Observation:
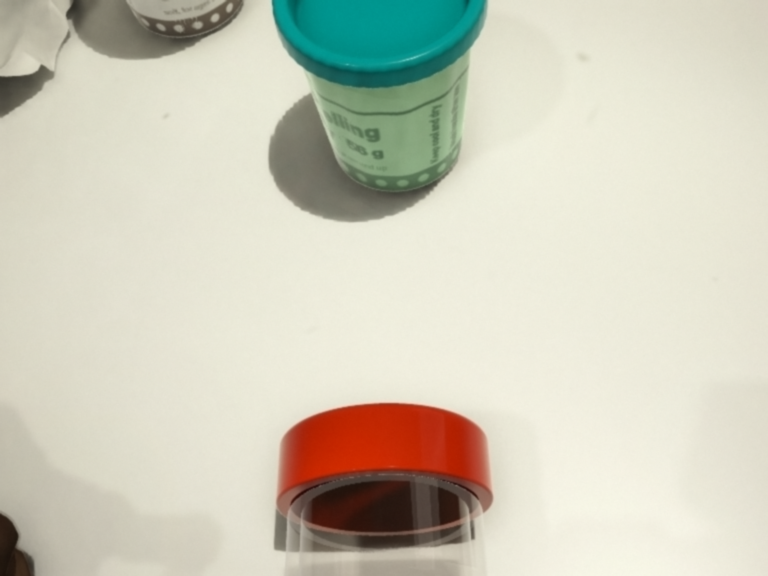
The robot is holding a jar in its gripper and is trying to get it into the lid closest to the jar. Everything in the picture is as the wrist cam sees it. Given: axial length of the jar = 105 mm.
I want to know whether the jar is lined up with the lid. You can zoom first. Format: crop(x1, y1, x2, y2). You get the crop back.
crop(190, 206, 560, 576)
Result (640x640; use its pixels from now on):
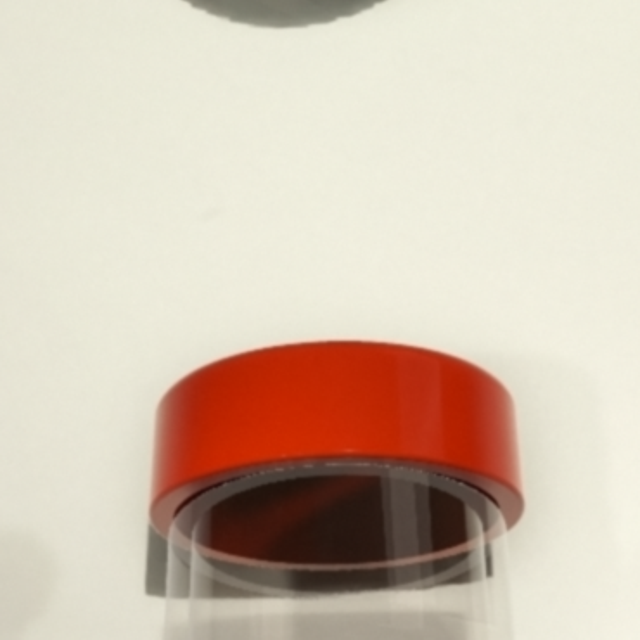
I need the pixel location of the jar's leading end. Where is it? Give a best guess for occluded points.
(337, 535)
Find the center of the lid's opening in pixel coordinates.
(336, 517)
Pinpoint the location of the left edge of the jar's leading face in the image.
(168, 538)
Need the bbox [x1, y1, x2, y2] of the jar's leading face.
[169, 463, 505, 596]
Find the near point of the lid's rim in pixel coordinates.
(335, 464)
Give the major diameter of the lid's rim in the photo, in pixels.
328 px
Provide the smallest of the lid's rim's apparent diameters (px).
96 px
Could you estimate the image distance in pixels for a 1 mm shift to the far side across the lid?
2.5
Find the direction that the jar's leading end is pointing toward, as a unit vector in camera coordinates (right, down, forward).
[-0.02, -0.80, 0.60]
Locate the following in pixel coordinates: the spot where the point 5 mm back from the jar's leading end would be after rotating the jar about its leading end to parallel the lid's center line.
(338, 579)
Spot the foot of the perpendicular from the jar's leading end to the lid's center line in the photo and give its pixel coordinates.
(337, 550)
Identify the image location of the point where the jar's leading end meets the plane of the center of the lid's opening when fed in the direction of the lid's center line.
(336, 502)
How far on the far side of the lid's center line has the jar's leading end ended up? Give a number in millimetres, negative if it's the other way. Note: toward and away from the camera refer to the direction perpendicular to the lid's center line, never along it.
-6
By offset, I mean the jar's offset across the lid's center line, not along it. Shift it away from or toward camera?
Away
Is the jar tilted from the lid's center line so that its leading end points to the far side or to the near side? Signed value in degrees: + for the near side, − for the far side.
-7
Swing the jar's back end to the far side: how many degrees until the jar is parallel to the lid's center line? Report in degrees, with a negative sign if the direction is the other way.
7
